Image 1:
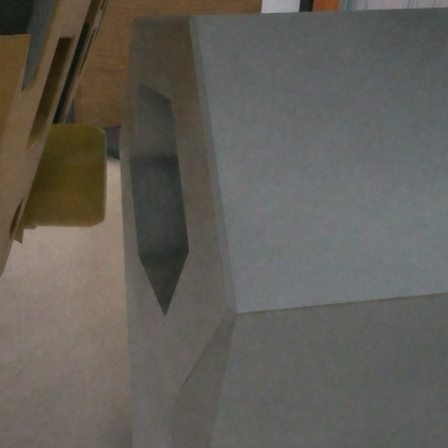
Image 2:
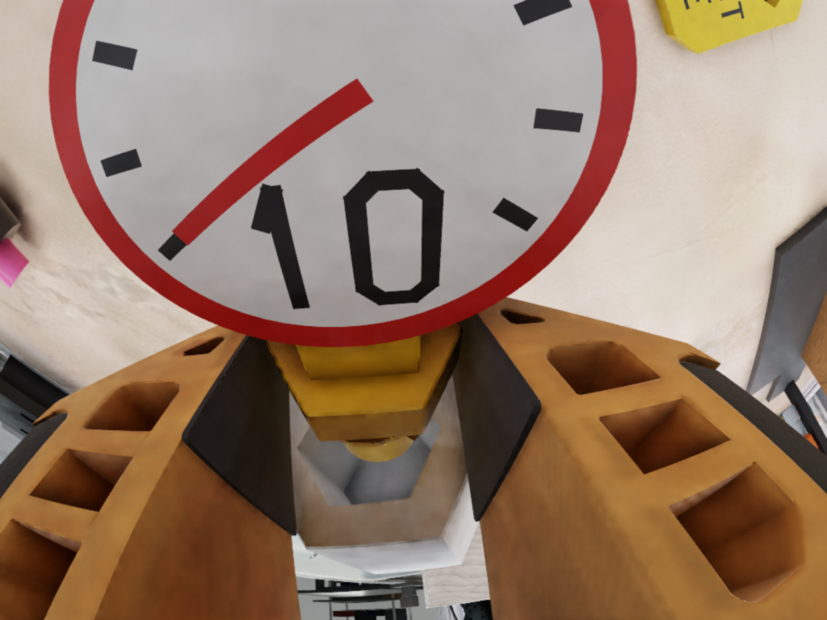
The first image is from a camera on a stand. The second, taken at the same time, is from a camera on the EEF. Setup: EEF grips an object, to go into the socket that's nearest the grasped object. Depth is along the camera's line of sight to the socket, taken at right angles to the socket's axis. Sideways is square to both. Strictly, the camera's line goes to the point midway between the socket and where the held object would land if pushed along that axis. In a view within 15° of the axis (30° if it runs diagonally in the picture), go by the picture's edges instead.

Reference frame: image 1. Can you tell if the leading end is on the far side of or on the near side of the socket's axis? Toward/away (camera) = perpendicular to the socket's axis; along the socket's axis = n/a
far side
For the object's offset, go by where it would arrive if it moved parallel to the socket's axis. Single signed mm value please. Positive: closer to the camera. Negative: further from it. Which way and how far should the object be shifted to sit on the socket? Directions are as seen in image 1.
4
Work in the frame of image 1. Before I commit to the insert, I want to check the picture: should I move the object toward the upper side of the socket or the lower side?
Move it toward the lower side in the picture.
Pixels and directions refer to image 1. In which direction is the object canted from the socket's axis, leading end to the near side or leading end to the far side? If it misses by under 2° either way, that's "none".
near side
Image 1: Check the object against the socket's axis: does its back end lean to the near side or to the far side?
far side
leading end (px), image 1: (105, 176)
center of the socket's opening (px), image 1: (151, 193)
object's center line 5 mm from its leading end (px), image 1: (71, 175)
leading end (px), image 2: (378, 430)
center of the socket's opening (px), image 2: (365, 439)
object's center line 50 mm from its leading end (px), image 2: (343, 194)
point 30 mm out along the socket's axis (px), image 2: (311, 354)
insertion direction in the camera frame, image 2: [0.18, 0.70, 0.69]
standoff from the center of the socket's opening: 6 mm
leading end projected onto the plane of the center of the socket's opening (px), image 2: (385, 442)
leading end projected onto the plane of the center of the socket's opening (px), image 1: (144, 173)
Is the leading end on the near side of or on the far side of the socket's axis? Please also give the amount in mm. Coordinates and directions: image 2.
near side, 3 mm
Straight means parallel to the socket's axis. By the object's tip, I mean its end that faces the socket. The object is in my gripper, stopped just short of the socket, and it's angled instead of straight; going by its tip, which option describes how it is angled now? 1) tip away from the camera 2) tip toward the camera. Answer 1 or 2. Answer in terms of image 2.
1
